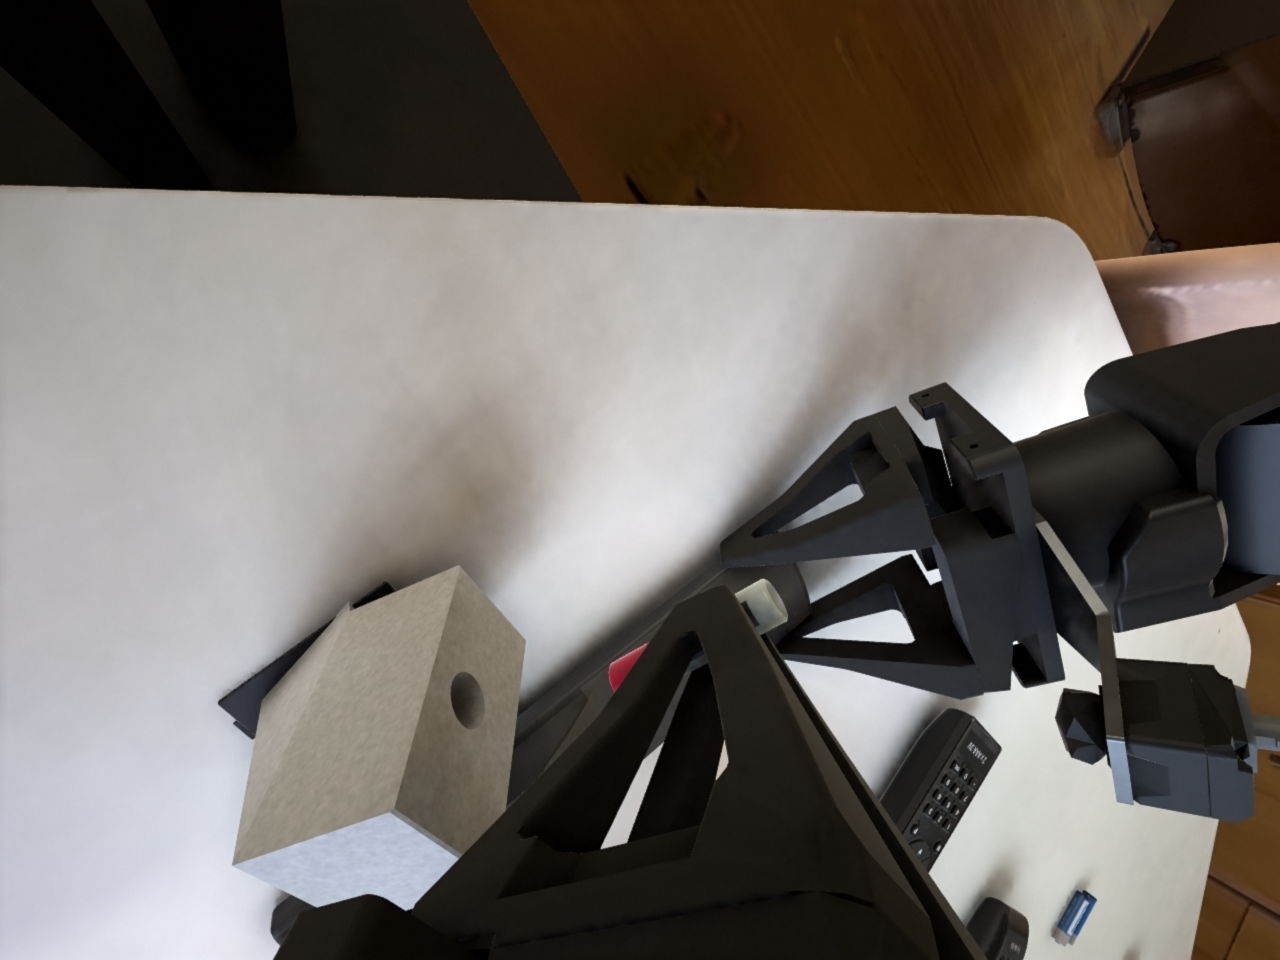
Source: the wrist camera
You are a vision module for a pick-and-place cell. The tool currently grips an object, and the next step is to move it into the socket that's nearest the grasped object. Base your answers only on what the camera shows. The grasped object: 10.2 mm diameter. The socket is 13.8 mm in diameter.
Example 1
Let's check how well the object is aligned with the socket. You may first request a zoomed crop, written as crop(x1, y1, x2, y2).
crop(360, 550, 670, 860)
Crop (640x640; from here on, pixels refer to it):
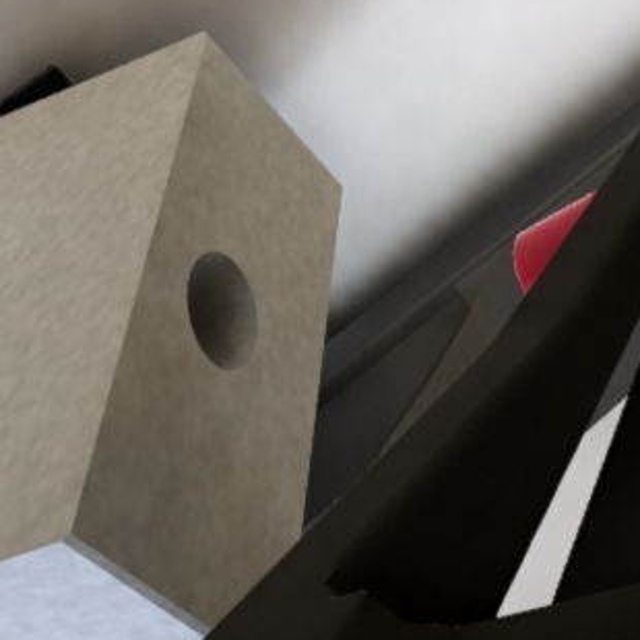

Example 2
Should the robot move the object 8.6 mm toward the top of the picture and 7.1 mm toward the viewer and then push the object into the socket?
Not yet. Tilt the object's rear end 8° toward the bottom of the picture and 8° away from the viewer, pivoting on its leading end. Then make that move, and slide it straight in.
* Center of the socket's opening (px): (223, 309)
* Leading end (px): (530, 279)
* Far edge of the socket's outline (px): (254, 300)
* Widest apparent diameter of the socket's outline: 121 px
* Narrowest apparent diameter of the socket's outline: 67 px
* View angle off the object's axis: 62°
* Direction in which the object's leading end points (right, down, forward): [-0.80, 0.53, 0.28]

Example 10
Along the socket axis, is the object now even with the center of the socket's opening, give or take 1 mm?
No
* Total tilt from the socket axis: 11°
